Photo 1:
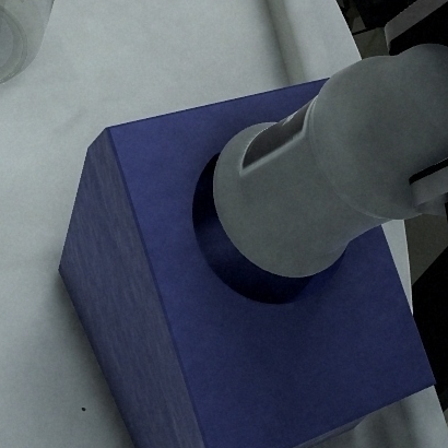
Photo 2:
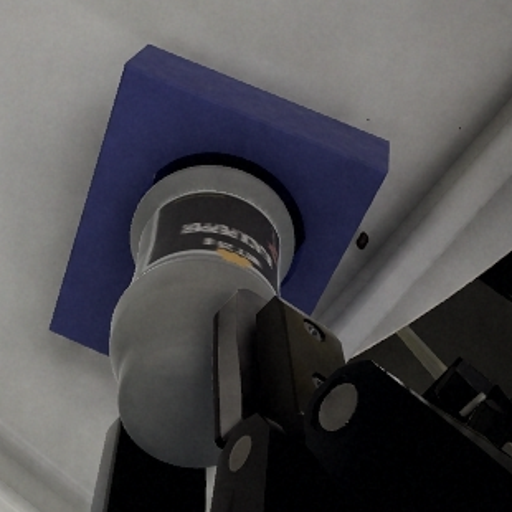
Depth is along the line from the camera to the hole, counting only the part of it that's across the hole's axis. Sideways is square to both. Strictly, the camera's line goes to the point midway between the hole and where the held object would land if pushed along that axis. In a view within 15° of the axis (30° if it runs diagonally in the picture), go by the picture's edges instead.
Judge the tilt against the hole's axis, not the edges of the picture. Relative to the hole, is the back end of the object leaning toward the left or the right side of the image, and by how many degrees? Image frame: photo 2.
Toward the right side, 8 degrees
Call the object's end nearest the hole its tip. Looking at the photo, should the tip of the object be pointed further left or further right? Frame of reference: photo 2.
It should be pointed further right.
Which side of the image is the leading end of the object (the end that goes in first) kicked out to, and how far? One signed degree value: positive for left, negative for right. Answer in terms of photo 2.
8°
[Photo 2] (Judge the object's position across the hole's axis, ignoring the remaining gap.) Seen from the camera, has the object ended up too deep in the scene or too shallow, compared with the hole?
Too shallow
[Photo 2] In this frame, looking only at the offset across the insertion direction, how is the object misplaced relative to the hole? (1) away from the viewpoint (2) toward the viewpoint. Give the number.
2
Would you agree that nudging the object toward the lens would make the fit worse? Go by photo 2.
Yes
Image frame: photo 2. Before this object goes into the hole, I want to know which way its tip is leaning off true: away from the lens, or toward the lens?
Away from the lens
